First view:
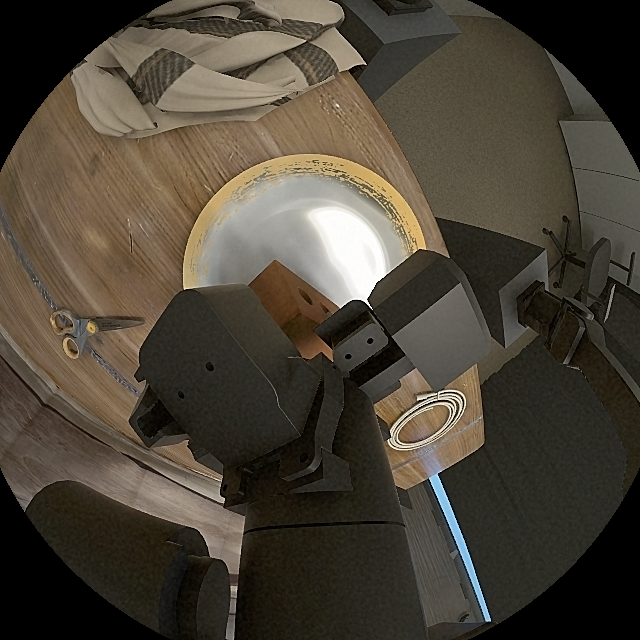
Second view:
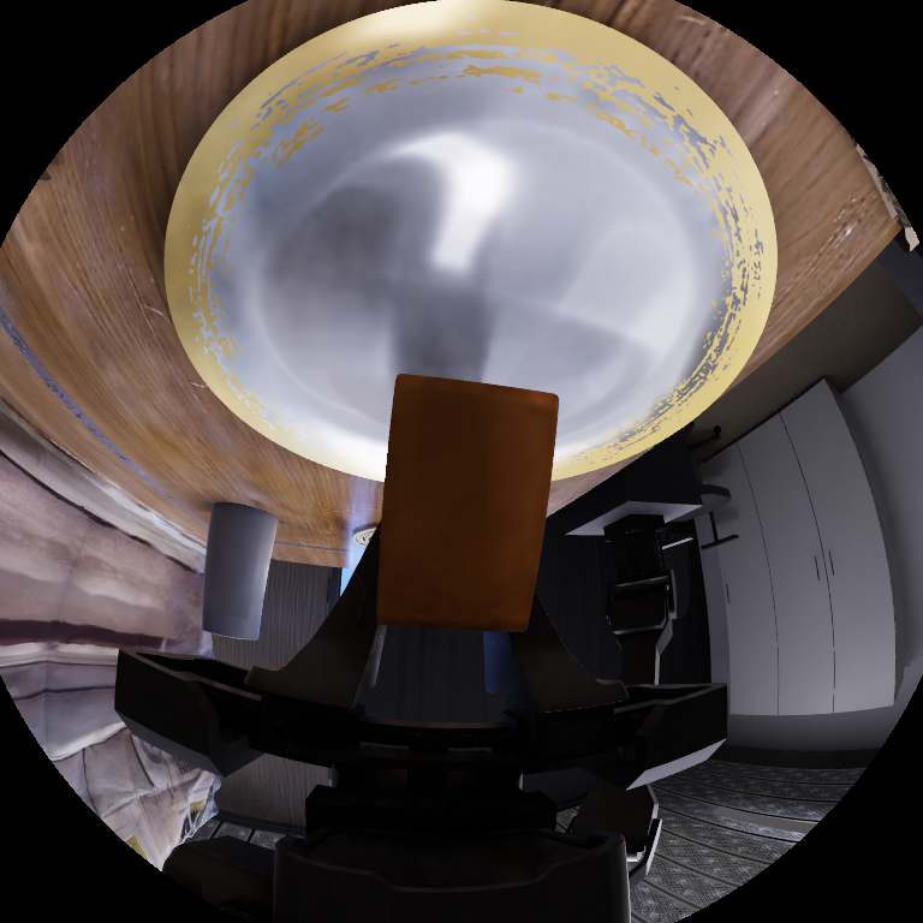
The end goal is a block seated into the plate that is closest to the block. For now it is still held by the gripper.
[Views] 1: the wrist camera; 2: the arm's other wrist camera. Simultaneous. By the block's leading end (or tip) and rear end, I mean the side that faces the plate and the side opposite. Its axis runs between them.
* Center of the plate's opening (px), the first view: (310, 289)
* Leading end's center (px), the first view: (297, 298)
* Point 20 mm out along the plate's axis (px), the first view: (313, 297)
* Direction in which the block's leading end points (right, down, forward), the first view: [-0.40, -0.74, 0.54]
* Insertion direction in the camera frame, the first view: [-0.14, -0.47, 0.87]
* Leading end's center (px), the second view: (458, 406)
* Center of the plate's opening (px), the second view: (476, 371)
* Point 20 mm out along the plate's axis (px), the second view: (478, 411)
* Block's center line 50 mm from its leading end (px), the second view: (443, 550)
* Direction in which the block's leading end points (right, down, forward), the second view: [0.11, -0.99, -0.04]
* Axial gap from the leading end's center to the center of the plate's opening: 26.0 mm
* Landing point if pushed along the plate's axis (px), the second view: (458, 351)
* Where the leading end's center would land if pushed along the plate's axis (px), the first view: (296, 288)
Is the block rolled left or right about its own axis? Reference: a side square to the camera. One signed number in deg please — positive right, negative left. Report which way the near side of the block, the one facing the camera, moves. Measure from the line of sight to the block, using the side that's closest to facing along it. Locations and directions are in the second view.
5
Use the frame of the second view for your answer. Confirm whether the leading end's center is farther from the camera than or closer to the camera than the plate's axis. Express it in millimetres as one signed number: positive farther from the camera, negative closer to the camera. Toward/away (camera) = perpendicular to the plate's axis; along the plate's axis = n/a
-12.4
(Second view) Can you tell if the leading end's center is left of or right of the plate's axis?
Left
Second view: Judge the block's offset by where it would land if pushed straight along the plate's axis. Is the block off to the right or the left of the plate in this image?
The left
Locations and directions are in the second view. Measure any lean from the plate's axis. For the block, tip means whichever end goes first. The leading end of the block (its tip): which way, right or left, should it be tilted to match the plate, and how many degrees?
Left, 7°
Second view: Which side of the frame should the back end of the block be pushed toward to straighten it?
Right
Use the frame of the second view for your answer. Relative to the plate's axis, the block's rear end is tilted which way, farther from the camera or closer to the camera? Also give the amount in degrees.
Farther, 28°
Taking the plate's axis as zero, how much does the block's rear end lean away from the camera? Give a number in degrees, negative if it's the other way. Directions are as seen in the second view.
28
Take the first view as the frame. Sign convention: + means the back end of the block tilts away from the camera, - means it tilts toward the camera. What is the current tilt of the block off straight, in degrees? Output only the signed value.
+27
